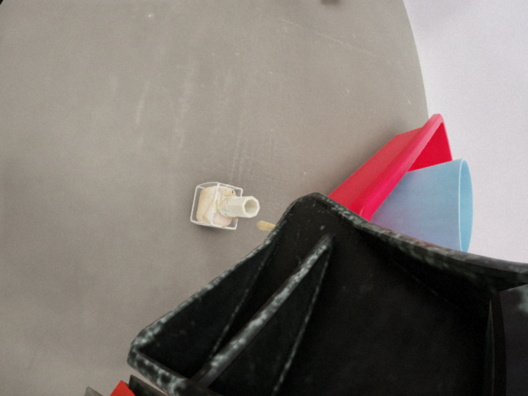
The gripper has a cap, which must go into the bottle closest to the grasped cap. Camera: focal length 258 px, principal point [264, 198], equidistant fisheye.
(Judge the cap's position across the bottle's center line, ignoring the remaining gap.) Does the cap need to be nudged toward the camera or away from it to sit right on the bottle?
Toward it
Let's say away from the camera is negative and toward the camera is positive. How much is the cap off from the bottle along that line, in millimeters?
-3.1 mm
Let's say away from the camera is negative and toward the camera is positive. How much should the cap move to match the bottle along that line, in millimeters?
+3.1 mm
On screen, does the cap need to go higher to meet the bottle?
Yes
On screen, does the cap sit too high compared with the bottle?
No
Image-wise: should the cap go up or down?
Up
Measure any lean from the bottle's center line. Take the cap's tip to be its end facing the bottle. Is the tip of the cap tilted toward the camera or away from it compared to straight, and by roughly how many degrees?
Away from the camera, 5°
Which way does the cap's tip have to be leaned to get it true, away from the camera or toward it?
Toward
